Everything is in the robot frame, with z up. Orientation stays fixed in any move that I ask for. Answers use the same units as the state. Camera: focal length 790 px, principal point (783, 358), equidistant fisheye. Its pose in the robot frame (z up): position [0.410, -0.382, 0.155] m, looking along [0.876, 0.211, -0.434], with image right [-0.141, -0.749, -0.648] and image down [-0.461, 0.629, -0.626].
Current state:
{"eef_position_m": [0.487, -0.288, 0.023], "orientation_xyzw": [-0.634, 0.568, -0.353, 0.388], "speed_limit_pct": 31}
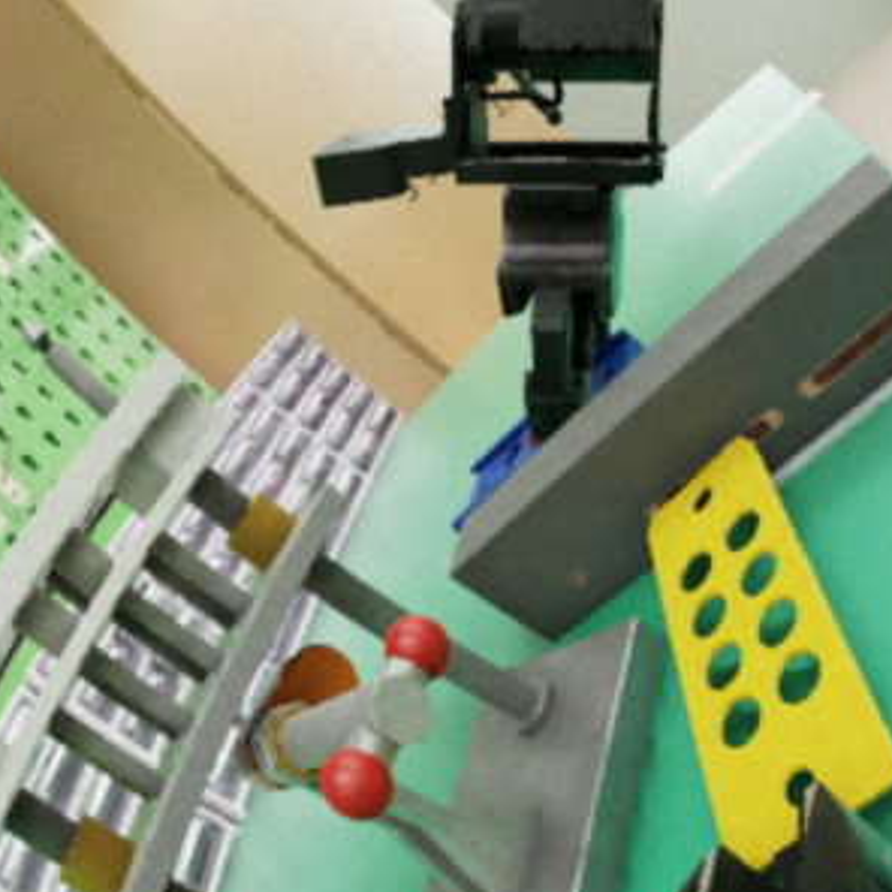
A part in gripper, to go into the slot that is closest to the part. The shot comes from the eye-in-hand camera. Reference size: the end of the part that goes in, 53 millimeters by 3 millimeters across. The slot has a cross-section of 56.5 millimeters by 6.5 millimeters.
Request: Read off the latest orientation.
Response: [-0.634, 0.568, -0.353, 0.388]
